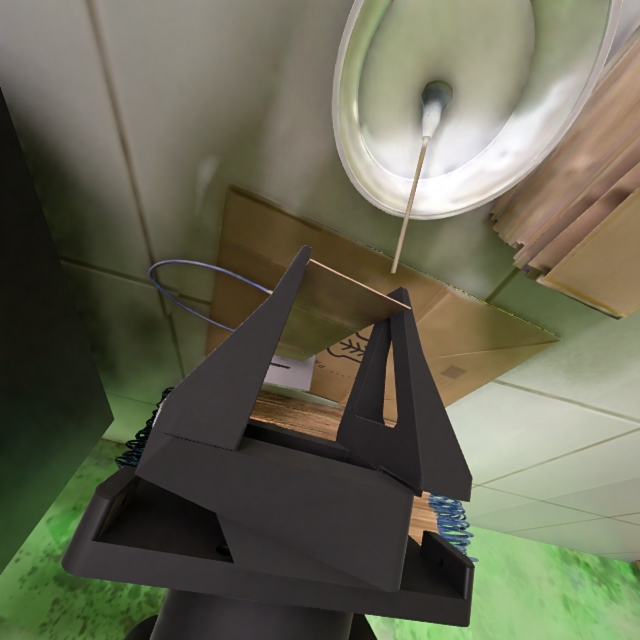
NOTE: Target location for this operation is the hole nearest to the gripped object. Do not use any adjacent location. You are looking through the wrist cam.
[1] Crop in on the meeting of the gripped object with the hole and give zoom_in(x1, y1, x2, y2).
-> zoom_in(210, 240, 390, 420)
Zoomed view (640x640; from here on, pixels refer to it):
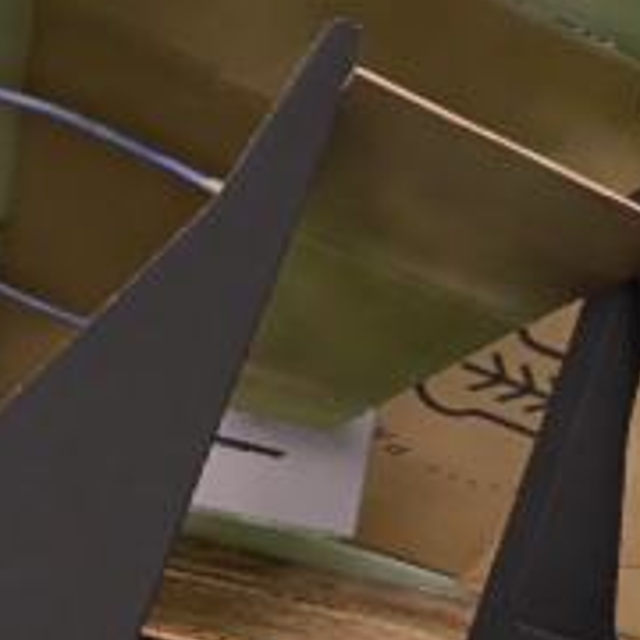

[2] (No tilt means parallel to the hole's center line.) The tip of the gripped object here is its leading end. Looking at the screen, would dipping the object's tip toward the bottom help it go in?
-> No

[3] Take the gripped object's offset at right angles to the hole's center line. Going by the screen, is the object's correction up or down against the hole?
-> The correction is down on the screen.

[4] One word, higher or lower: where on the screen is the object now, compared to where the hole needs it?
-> higher

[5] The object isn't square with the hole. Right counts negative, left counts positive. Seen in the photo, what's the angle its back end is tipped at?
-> -4.3°

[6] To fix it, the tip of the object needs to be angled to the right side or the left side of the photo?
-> It needs to be angled to the right side.

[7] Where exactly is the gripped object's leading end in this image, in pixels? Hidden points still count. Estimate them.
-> [249, 412]

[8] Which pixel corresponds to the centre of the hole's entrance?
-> [198, 434]

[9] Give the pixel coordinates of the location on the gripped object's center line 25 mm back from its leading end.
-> [270, 393]

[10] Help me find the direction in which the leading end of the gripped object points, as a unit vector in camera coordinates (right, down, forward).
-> [-0.34, 0.30, 0.89]

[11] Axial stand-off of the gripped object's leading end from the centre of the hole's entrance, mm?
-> Can't tell exactly when looking along the axis: roughly 0 to 22 mm. A look from the side would settle it.

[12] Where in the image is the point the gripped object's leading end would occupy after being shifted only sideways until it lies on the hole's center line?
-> [200, 431]

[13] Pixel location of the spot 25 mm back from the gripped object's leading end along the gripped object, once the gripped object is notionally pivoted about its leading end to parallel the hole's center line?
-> [262, 398]

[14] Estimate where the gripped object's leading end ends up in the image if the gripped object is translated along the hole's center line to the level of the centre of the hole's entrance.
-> [246, 415]
